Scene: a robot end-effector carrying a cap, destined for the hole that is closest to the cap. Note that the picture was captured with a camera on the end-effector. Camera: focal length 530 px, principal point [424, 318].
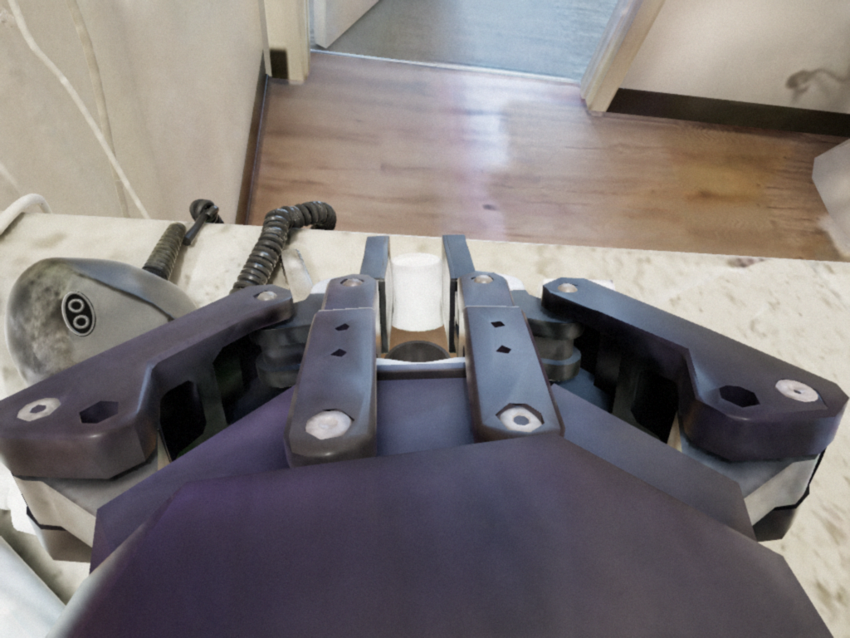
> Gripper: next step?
Tilt the cap's tail end 16 degrees towards the camera, pivoting on its leading end. Then guide it straight in.
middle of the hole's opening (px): [417, 363]
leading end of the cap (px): [417, 320]
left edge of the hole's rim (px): [386, 363]
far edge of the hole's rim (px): [417, 342]
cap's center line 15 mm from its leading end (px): [416, 274]
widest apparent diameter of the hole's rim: 61 px
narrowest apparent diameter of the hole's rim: 42 px
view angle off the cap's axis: 66 degrees
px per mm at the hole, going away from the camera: 2.1

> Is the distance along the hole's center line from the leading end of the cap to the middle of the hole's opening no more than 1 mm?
no
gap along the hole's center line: 1.81 cm
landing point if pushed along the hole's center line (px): [418, 362]
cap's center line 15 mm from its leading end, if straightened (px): [416, 280]
